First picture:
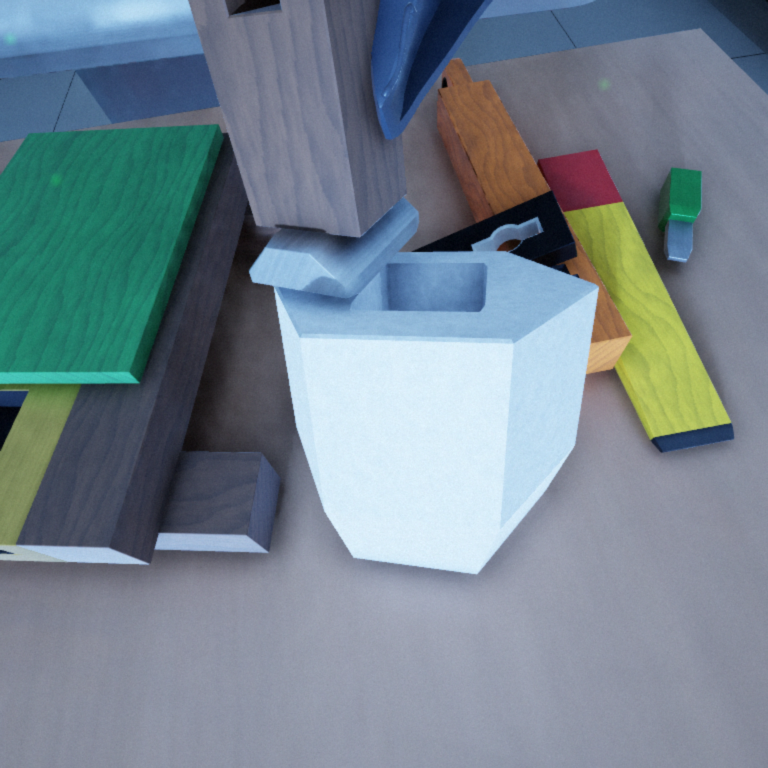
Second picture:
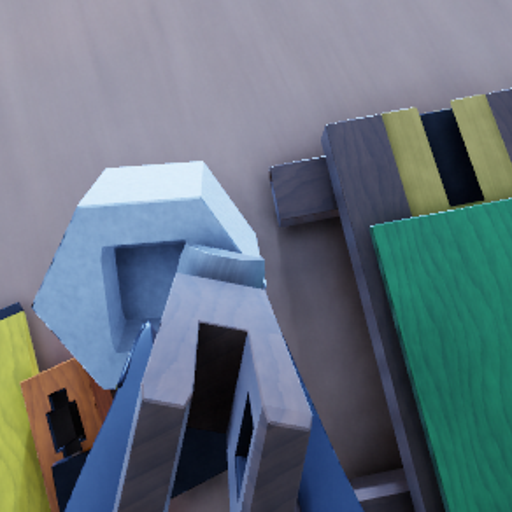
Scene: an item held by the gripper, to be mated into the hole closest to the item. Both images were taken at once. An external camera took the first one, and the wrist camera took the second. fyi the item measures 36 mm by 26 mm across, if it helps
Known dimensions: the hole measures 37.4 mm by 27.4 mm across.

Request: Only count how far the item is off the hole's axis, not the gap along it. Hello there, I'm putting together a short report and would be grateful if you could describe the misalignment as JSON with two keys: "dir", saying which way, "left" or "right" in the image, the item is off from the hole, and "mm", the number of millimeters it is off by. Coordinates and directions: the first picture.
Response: {"dir": "left", "mm": 19.0}
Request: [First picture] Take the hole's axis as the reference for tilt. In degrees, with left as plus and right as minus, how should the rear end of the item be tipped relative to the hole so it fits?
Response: -4°
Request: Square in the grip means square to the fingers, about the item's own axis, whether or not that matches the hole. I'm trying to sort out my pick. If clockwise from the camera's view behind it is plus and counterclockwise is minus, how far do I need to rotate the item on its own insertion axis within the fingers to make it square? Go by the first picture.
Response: -13°
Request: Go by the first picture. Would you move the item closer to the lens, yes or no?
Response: Yes
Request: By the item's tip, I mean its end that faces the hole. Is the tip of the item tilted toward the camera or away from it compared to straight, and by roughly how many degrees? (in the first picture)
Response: Away from the camera, 14°
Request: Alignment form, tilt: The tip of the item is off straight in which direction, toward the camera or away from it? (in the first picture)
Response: The tip is off straight by 14° away from the camera.
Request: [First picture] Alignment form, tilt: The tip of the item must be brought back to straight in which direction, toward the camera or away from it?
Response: The tip must be brought back 14° toward the camera.
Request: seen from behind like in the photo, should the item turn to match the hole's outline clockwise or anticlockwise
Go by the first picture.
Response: anticlockwise
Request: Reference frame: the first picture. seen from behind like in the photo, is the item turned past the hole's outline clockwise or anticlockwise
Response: clockwise
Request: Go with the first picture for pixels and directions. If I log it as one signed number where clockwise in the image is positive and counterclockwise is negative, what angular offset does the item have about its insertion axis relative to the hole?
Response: 16°
